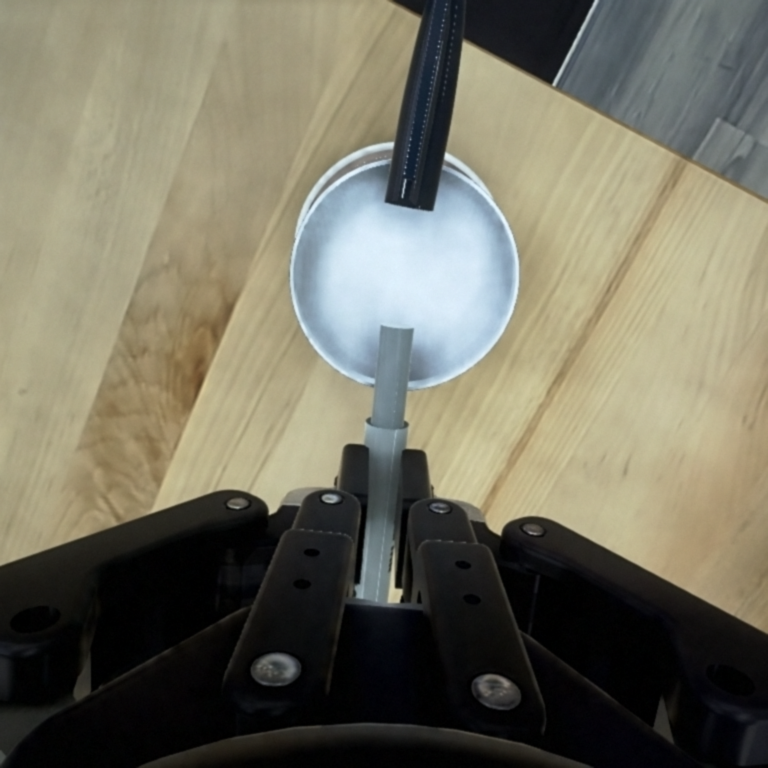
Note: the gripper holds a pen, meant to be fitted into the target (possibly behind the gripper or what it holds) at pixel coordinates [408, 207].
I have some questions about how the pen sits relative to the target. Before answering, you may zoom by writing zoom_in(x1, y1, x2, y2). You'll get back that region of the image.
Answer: zoom_in(230, 120, 580, 470)
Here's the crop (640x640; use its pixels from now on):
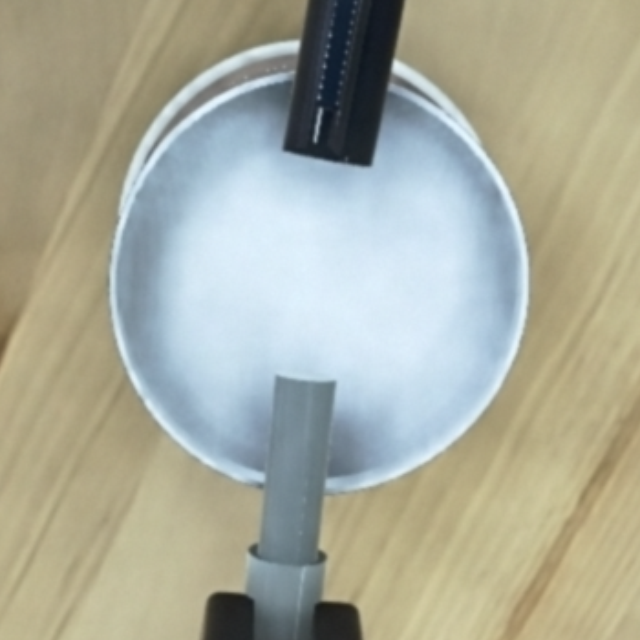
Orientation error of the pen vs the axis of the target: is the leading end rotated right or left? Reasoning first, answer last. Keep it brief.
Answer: Leading end at (305, 375)
30 mm back along its center line: (285, 574)
If it were straight, that would be at (268, 570)
The difference has a component of 17.0 px right
At about 6.68 px/mm, that's 17.0 / 6.68 = 2.5 mm
Its rear end leans asin(2.5 / 30) = 5° that way, so its leading end points left
=> Left
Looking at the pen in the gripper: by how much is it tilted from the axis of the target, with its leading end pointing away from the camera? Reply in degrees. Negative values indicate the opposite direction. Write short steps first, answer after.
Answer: Leading end at (305, 375)
30 mm back along its center line: (285, 574)
If it were straight, that would be at (268, 570)
The difference has a component of 2.0 px towards the camera
At about 2.26 px/mm, that's 2.0 / 2.26 = 0.9 mm
Its rear end leans asin(0.9 / 30) = 2° that way, so its leading end points away from the camera
=> +2
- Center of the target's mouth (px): (326, 160)
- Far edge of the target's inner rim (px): (326, 160)
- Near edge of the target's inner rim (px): (326, 159)
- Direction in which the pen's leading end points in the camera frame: [0.10, -0.97, -0.24]
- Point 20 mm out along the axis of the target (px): (299, 306)
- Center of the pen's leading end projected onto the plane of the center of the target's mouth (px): (346, 164)
